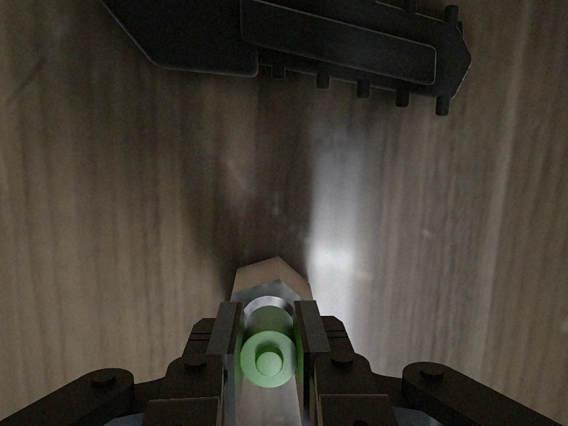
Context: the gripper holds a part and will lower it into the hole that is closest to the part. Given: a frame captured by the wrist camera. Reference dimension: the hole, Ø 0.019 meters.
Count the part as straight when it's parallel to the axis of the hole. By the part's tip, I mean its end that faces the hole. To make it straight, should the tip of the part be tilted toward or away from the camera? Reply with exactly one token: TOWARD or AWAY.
TOWARD
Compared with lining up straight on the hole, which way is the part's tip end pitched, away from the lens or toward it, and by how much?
Away from the lens, 6°
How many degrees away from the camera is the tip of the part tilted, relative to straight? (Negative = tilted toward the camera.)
6°
